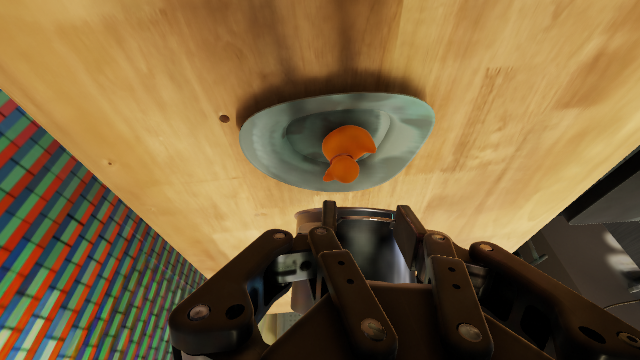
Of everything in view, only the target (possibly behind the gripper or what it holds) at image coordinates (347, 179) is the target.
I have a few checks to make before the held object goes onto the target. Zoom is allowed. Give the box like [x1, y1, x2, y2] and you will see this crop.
[260, 100, 470, 310]
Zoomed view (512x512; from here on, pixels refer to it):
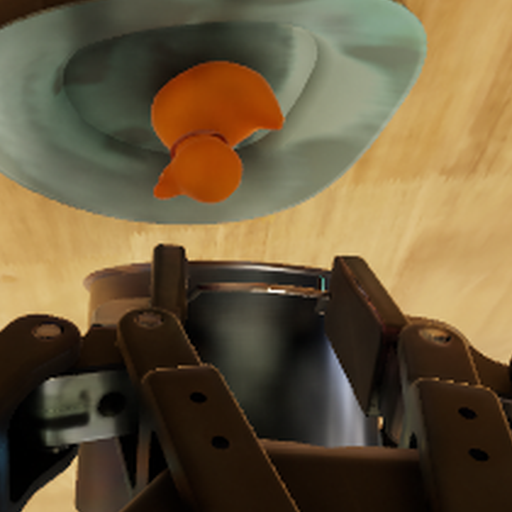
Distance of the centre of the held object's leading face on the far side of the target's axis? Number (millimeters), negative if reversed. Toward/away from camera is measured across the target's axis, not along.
8.8
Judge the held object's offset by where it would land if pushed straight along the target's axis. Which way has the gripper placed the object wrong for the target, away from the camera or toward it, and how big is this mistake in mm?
Away from the camera, 8.8 mm.
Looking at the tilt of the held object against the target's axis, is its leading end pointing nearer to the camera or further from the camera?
Nearer
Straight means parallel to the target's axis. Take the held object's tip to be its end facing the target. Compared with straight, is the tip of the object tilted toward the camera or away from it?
The tip is tilted 20° toward the camera.
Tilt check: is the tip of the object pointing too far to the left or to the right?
right
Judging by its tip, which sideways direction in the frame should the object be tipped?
Left
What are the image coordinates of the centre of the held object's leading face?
(228, 288)
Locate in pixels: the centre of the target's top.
(213, 193)
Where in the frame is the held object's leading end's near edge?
(210, 257)
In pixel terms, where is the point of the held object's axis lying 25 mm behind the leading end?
(227, 367)
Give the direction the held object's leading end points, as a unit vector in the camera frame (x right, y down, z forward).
[0.05, -0.95, 0.30]
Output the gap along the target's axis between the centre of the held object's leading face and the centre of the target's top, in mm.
33.4 mm
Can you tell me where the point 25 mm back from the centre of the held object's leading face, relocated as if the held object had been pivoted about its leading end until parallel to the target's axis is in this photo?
(241, 359)
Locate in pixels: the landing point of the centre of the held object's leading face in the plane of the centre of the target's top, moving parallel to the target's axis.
(215, 208)
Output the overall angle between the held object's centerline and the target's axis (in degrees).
23 degrees
